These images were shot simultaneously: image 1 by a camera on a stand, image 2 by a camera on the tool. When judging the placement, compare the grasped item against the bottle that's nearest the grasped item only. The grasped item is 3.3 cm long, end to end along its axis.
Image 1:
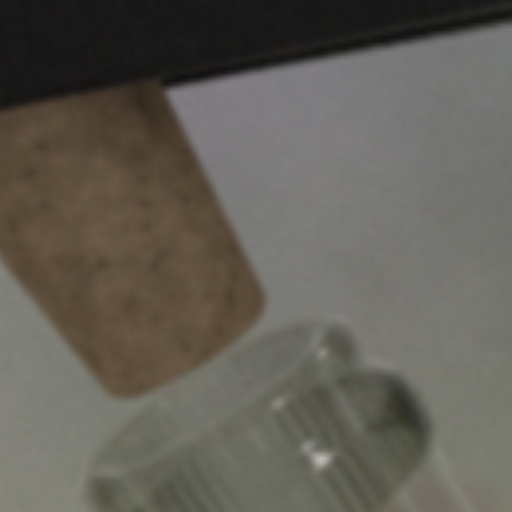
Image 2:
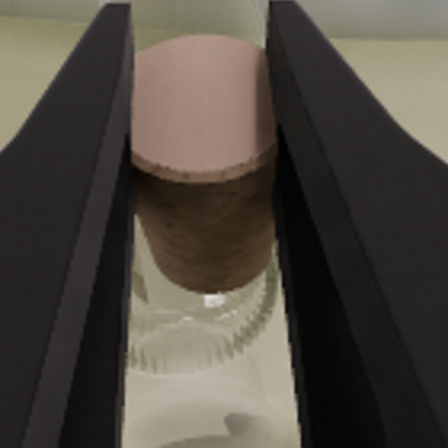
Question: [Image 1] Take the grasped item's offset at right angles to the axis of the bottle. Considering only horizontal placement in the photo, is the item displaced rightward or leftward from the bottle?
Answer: It's displaced rightward.

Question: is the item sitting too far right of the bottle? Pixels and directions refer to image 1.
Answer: yes

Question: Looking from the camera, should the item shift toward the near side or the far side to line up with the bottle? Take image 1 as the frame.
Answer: Near side
